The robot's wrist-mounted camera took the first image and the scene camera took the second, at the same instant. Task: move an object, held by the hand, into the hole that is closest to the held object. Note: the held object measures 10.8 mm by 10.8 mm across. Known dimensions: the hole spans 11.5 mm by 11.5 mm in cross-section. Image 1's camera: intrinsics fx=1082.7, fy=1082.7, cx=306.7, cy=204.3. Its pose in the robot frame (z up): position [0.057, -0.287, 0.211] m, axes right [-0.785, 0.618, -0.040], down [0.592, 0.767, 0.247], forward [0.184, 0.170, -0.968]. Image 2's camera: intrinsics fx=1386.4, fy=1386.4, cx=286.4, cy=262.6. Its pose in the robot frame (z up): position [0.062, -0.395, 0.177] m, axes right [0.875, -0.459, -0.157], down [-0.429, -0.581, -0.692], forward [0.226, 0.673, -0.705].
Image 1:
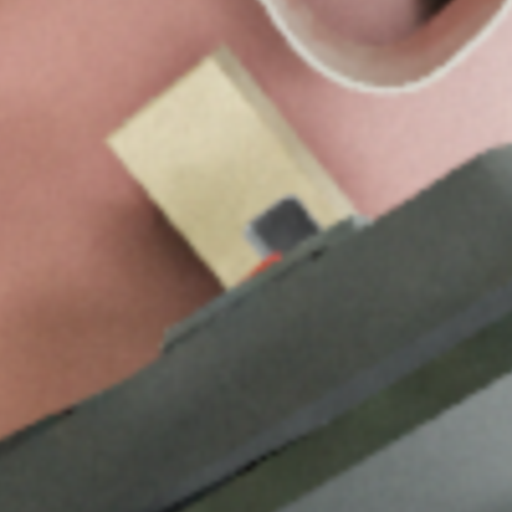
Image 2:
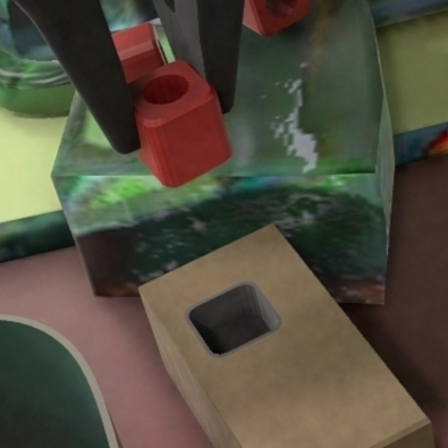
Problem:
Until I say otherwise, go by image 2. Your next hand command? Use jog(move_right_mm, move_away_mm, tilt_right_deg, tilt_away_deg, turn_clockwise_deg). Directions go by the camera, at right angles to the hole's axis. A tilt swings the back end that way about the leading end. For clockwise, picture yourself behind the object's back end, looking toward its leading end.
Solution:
jog(0.2, 0.1, 1, -1, 3)
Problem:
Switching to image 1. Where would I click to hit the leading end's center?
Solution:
(274,296)
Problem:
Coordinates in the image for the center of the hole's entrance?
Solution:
(286,236)
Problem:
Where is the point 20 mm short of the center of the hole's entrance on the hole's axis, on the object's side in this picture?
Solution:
(279,270)
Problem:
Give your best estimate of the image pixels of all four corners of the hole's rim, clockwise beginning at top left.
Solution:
(242,230), (291,193), (330,242), (281,278)
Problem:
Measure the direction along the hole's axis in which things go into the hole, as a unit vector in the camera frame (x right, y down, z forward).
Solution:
[0.04, -0.25, 0.97]
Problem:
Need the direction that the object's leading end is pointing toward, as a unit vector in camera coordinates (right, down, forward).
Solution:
[0.02, -0.25, 0.97]
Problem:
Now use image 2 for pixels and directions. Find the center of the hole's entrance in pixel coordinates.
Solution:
(232,318)
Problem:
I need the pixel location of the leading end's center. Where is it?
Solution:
(186,157)
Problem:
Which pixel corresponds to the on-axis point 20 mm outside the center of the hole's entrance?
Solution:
(207,227)
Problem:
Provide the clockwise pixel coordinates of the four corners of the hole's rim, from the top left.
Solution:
(184,312), (249,280), (282,325), (215,358)
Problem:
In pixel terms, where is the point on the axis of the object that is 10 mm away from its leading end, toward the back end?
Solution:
(169,101)
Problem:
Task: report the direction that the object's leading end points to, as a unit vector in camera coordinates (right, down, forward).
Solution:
[0.17, 0.69, 0.70]
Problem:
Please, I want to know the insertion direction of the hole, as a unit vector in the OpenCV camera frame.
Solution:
[0.16, 0.69, 0.70]
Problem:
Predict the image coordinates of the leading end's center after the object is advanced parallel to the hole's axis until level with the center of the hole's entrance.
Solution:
(231,319)
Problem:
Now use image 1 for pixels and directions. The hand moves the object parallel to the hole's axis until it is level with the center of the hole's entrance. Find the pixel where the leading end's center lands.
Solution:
(287,235)
